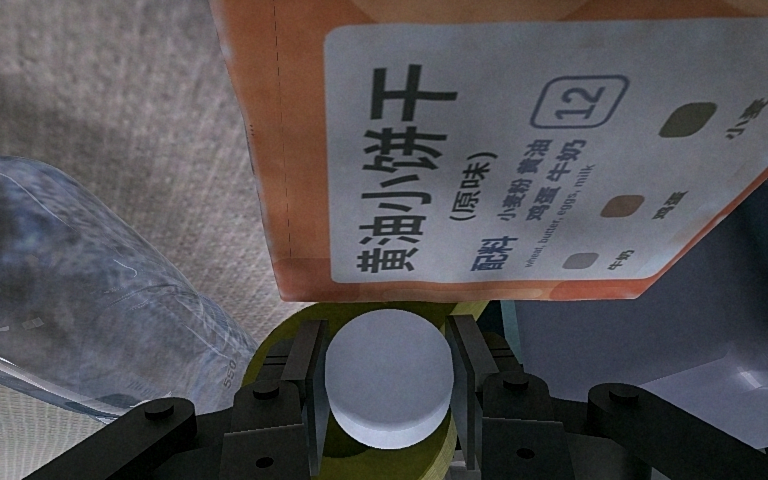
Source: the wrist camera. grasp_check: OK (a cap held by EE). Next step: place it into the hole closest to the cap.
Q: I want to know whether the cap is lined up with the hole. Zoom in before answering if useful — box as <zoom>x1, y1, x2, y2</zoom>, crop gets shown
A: <zoom>250, 40, 690, 480</zoom>
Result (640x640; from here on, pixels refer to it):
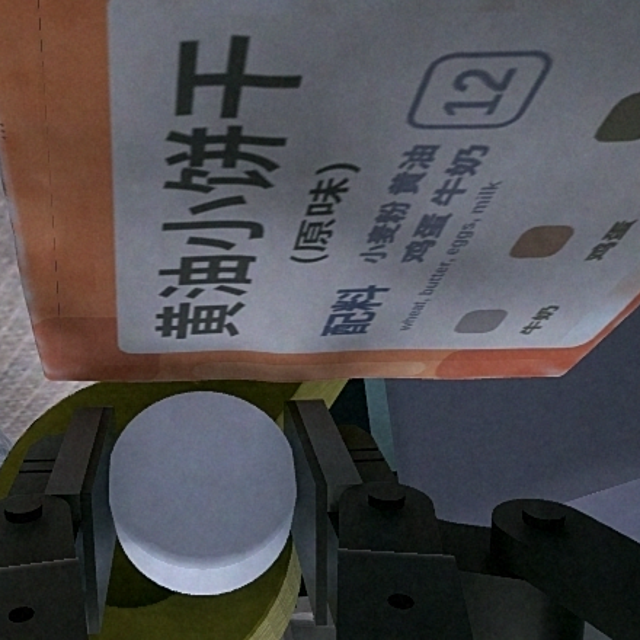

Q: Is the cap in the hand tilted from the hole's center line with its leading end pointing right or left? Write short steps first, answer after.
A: Leading end at [203, 508]
10 mm back along its center line: [202, 484]
If it were straight, that would be at [194, 492]
The difference has a component of 7.7 px right
At about 5.83 px/mm, that's 7.7 / 5.83 = 1.3 mm
Its rear end leans asin(1.3 / 10) = 7° that way, so its leading end points left
Answer: Left

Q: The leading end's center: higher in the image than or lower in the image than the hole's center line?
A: Lower

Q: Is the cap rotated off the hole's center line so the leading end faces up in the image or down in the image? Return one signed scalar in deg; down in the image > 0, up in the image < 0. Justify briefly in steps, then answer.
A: Leading end at [203, 508]
10 mm back along its center line: [202, 484]
If it were straight, that would be at [194, 492]
The difference has a component of 8.4 px up in the image
At about 5.8 px/mm, that's 8.4 / 5.8 = 1.4 mm
Its rear end leans asin(1.4 / 10) = 8° that way, so its leading end points down in the image
Answer: 8
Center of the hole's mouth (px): [133, 519]
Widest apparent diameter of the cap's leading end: 178 px
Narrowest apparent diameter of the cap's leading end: 168 px
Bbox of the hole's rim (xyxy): [52, 439, 216, 608]
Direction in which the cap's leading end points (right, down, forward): [0.02, 0.61, 0.79]
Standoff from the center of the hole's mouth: 13.6 mm
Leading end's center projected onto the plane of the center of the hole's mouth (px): [213, 526]
